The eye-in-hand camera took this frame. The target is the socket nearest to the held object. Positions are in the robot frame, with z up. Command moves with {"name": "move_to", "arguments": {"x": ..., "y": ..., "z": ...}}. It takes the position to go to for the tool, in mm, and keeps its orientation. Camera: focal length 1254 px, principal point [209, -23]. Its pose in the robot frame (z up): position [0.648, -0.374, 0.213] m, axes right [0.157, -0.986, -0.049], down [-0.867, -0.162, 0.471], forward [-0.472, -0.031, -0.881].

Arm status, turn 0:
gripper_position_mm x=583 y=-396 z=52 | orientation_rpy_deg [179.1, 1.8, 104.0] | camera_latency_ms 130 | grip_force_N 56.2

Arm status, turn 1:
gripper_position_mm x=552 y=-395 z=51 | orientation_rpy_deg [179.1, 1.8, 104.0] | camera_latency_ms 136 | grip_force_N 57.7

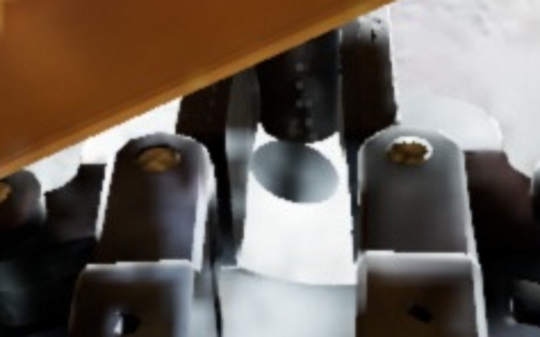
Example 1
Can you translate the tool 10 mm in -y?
{"name": "move_to", "arguments": {"x": 552, "y": -405, "z": 51}}
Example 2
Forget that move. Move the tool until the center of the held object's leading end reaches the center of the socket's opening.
{"name": "move_to", "arguments": {"x": 544, "y": -395, "z": 51}}
